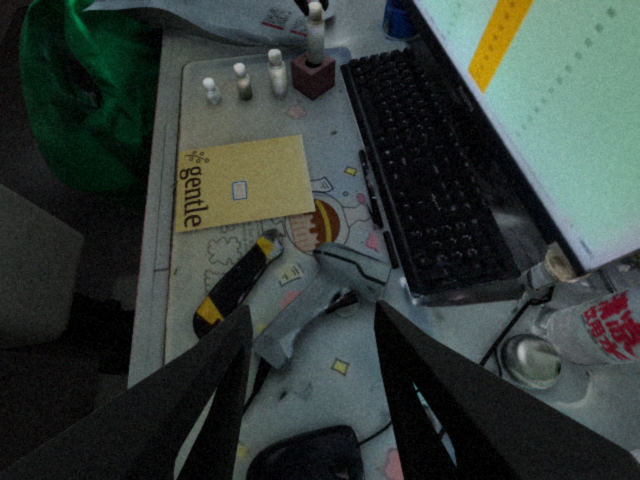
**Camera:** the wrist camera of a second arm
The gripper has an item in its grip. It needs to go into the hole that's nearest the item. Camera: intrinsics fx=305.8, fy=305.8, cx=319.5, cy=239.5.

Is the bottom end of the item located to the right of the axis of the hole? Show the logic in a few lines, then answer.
Leading end at (316, 59), hole at (313, 62)
Gap along the axis ≈ 5.7 mm
Pushed straight in, it lands at (316, 62)
Its miss has a component of 2.9 px to the right
Scale that way ≈ 0.6 px/mm
Offset = 2.9 / 0.6 = 4.8 mm
So: Yes

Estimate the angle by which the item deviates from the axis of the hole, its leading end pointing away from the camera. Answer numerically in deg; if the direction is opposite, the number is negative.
1

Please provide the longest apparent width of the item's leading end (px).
16 px

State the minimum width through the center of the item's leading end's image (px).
11 px

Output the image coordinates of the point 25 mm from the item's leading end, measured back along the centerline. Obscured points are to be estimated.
(315, 44)

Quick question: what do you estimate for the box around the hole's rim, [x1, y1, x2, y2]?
[305, 57, 321, 68]

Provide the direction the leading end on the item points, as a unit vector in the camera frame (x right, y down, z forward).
[0.02, 0.41, 0.91]

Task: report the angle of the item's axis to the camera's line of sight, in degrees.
55°

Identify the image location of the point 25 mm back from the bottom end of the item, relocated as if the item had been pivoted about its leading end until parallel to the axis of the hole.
(315, 43)
